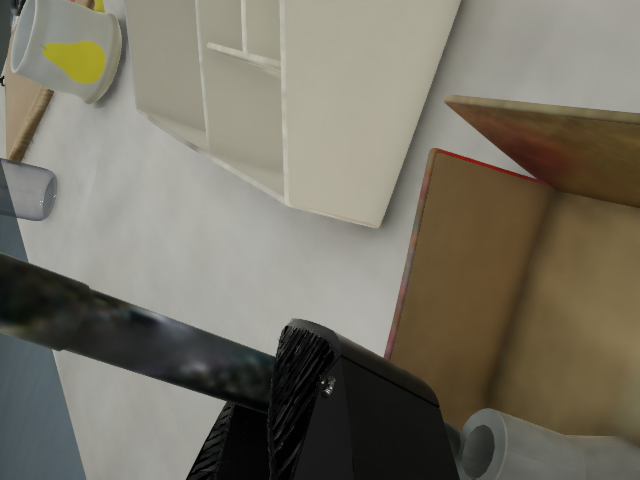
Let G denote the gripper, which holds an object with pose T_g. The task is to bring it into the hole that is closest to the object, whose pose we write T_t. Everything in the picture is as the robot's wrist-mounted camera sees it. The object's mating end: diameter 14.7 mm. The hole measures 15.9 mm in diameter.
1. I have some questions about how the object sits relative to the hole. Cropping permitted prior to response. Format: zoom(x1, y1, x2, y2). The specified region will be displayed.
zoom(400, 340, 540, 480)
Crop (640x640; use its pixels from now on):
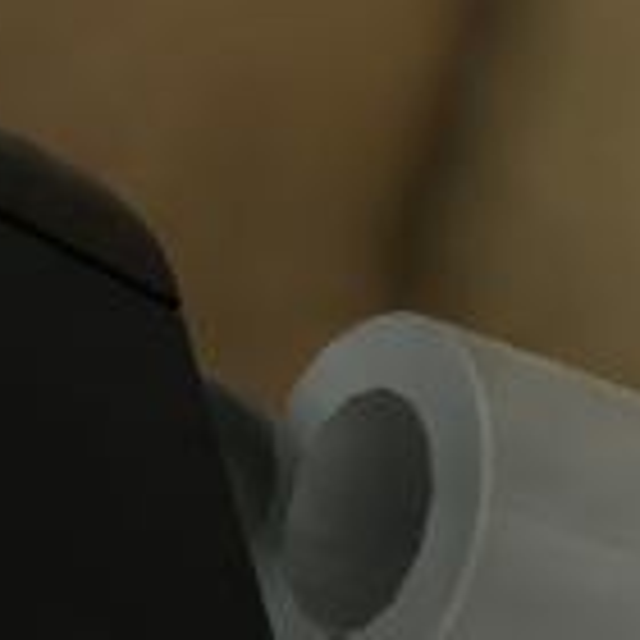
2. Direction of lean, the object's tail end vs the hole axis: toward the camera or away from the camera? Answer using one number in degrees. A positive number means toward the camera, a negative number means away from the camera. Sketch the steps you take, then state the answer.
If it were straight, the object would be seen about 60° from end-on
It's seen about 45° from end-on
Its tail end leans 60 - 45 = 15° toward the camera, so its leading end points away from the camera
So: 15
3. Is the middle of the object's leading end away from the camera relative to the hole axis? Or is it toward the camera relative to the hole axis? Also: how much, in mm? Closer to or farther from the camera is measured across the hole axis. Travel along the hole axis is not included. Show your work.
Leading end at [217, 484], hole at [356, 509]
Gap along the axis ≈ 1.6 mm
Pushed straight in, it lands at [237, 490]
Its miss has a component of 120.2 px away from the camera
Scale that way ≈ 8.28 px/mm
Offset = 120.2 / 8.28 = 14.5 mm
So: Away, 14.5 mm
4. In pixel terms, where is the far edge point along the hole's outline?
[292, 488]
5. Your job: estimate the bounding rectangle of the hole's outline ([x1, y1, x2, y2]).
[286, 388, 432, 633]
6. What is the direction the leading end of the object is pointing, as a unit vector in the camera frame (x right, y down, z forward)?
[0.78, 0.38, 0.49]
